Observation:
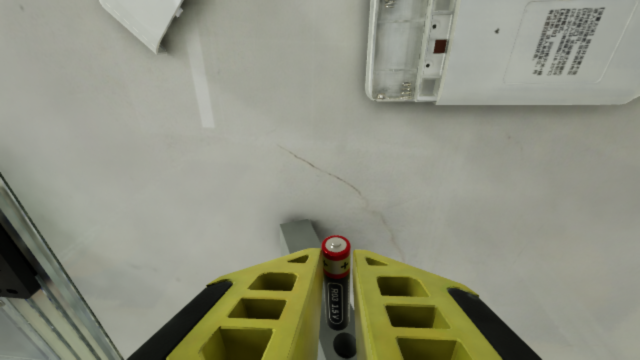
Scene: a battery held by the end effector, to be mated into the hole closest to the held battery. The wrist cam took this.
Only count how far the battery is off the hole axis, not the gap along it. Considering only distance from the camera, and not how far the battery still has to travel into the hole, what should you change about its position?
Move it closer to the camera

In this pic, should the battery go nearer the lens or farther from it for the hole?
Nearer

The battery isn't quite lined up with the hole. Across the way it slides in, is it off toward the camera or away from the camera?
away

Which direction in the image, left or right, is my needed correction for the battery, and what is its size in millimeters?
Right, 5.0 mm

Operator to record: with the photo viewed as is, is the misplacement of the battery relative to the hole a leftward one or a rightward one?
Leftward

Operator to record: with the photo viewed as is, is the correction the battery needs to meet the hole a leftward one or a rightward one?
Rightward

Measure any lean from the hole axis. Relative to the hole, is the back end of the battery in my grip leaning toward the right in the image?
No
